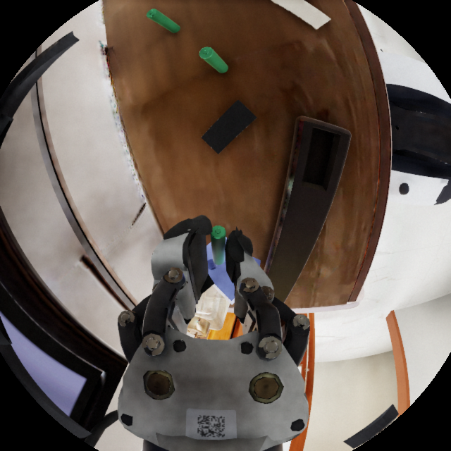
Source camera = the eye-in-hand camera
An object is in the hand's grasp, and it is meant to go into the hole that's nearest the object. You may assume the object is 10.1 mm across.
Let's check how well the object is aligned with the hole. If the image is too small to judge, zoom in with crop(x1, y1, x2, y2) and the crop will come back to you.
crop(170, 200, 270, 300)
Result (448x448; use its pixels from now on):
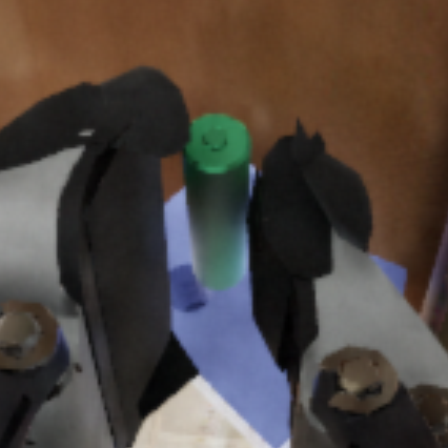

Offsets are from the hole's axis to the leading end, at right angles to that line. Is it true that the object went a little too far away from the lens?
No

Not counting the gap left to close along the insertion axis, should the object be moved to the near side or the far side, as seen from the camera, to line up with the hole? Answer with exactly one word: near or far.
far

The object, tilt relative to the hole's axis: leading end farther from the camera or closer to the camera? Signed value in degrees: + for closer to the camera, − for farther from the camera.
2.8

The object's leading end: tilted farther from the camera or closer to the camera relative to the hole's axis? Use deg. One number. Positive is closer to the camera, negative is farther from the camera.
2.8
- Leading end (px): (219, 267)
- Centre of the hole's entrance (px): (187, 287)
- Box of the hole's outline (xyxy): [162, 264, 212, 311]
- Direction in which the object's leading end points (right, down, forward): [-0.02, 0.58, 0.82]
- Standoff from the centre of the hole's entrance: 18 mm
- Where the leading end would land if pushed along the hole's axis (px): (226, 296)
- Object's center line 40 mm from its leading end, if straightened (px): (197, 172)
